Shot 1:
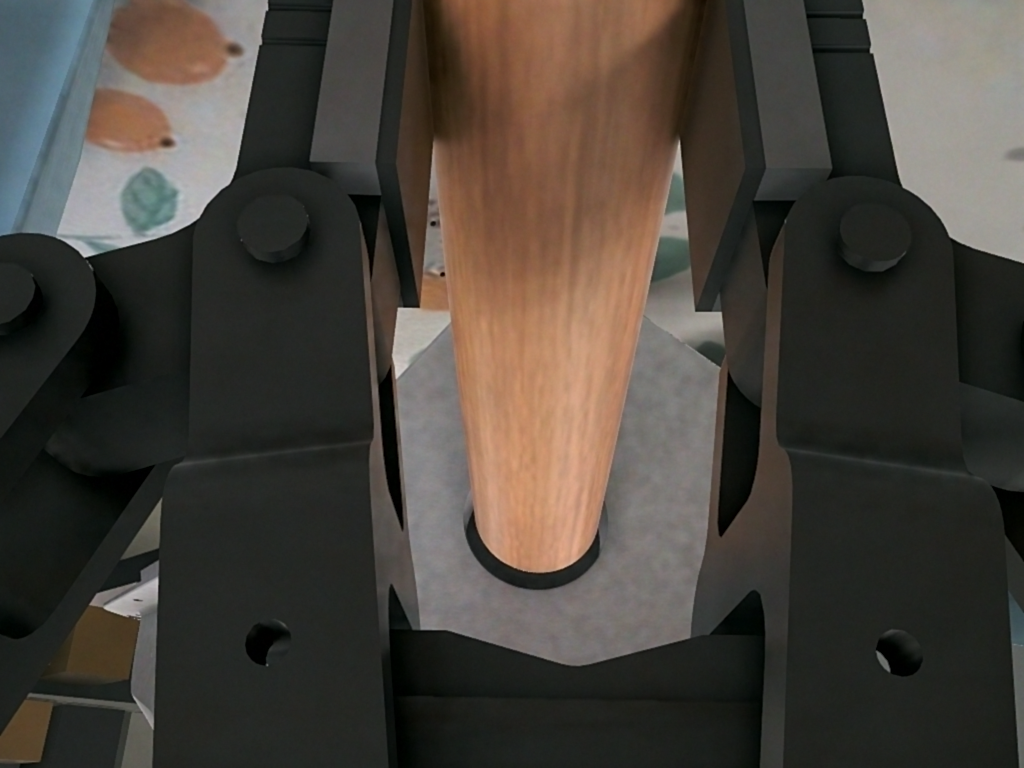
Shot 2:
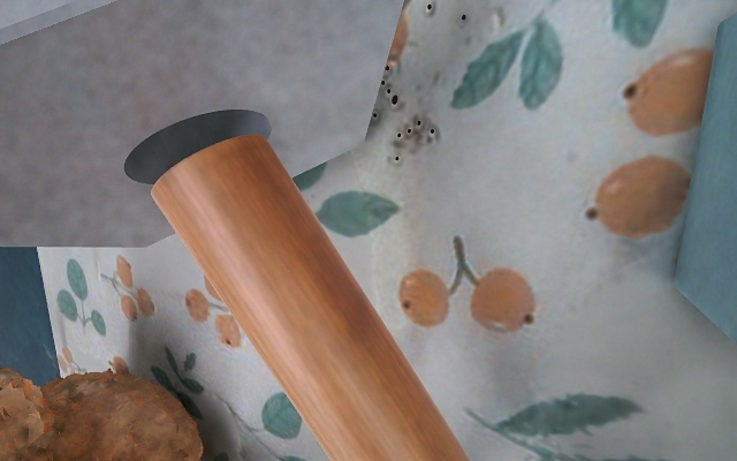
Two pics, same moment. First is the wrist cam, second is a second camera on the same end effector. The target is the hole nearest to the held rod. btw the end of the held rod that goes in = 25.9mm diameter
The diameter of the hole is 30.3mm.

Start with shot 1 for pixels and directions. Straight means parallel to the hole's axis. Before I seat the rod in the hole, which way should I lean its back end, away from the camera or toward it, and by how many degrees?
Toward the camera, by 7 degrees.
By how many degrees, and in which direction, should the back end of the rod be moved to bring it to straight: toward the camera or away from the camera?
7°, toward the camera
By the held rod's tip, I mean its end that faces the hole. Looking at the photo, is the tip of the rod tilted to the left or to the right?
To the right.
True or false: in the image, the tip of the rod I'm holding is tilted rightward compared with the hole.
True
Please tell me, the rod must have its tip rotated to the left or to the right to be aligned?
To the left.
